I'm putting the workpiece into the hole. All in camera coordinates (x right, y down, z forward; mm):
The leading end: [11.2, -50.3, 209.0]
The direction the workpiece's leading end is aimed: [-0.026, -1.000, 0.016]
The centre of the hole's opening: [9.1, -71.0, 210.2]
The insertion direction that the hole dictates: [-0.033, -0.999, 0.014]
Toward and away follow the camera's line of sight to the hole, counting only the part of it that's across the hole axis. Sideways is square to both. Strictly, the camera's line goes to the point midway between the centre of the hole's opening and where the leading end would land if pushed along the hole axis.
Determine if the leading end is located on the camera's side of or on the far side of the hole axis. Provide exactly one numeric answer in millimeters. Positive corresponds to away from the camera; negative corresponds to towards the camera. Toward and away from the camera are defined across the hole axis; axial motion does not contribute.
-0.8

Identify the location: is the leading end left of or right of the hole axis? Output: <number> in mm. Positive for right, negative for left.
1.5

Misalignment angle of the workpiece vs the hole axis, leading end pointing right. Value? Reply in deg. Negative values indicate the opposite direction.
0
